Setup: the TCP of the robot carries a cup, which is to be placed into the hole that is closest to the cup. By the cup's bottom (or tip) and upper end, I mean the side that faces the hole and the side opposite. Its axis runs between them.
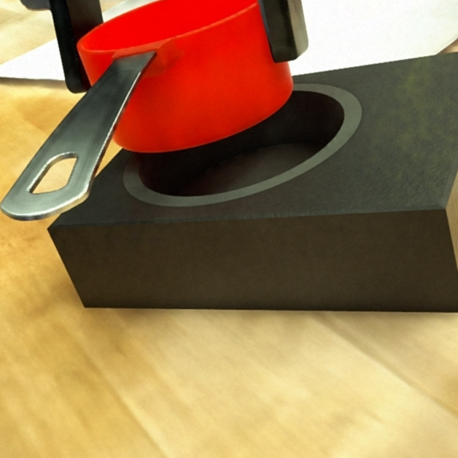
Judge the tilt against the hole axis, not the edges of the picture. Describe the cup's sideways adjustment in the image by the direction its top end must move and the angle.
Left, 2°
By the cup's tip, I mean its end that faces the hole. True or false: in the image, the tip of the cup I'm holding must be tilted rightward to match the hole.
True
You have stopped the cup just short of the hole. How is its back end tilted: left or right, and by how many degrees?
Right, 2°
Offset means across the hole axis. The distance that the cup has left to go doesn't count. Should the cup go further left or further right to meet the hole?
right
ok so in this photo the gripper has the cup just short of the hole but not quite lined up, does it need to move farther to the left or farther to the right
farther to the right
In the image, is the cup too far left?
Yes
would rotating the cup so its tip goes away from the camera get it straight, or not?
yes
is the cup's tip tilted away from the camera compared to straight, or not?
no
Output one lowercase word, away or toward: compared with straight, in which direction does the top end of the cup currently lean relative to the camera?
away
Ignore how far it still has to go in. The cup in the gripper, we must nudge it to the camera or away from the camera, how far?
To the camera, 15.3 mm.
